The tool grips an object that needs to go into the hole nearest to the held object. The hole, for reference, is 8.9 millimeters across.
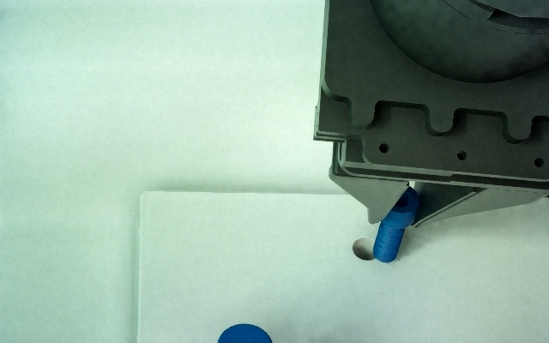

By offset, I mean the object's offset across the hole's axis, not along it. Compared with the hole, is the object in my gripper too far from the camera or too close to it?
It's too close to the camera.

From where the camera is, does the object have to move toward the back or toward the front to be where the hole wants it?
back

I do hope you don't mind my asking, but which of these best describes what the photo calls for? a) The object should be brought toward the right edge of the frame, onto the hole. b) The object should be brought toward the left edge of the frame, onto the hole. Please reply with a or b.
b

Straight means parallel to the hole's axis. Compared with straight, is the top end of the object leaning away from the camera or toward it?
Away

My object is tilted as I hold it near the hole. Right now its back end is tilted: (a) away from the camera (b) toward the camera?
a

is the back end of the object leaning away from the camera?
yes
